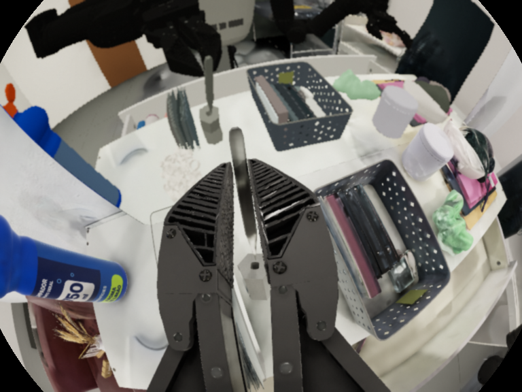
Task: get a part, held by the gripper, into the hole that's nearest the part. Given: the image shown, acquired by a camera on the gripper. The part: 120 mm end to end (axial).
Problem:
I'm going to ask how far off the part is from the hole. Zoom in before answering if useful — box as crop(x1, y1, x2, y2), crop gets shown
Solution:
crop(200, 210, 300, 310)
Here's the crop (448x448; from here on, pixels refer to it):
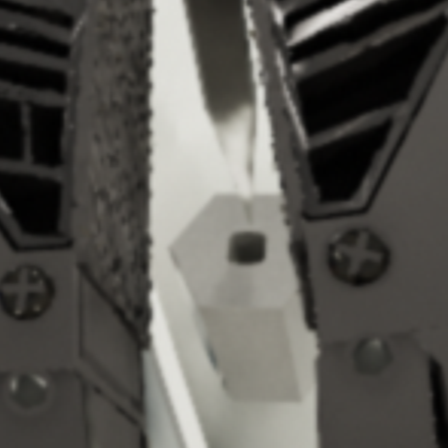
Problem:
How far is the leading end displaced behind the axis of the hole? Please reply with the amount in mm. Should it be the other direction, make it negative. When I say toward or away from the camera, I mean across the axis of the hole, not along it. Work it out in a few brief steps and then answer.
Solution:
Leading end at [250, 211], hole at [247, 247]
Gap along the axis ≈ 9.3 mm
Pushed straight in, it lands at [255, 236]
Its miss has a component of 9.0 px away from the viewer
Scale that way ≈ 3.78 px/mm
Offset = 9.0 / 3.78 = 2.4 mm
Final answer: 2.4
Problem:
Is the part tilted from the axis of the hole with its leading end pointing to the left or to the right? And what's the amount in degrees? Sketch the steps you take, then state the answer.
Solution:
Leading end at [250, 211]
50 mm back along its center line: [220, 40]
If it were straight, that would be at [213, 35]
The difference has a component of 5.6 px to the right
At about 5.97 px/mm, that's 5.6 / 5.97 = 0.9 mm
Its tail end leans asin(0.9 / 50) = 1° that way, so its leading end points to the left
Final answer: Left, 1 deg
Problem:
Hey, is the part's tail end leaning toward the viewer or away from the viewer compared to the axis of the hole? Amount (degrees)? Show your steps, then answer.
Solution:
Leading end at [250, 211]
50 mm back along its center line: [220, 40]
If it were straight, that would be at [213, 35]
The difference has a component of 6.0 px toward the viewer
At about 3.97 px/mm, that's 6.0 / 3.97 = 1.5 mm
Its tail end leans asin(1.5 / 50) = 2° that way, so its leading end points away from the viewer
Final answer: Toward, 2 deg
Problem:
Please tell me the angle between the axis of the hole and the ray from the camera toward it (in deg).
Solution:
35 deg
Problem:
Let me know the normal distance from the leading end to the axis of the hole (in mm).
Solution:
3.3 mm
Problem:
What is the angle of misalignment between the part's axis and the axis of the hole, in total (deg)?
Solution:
2 deg
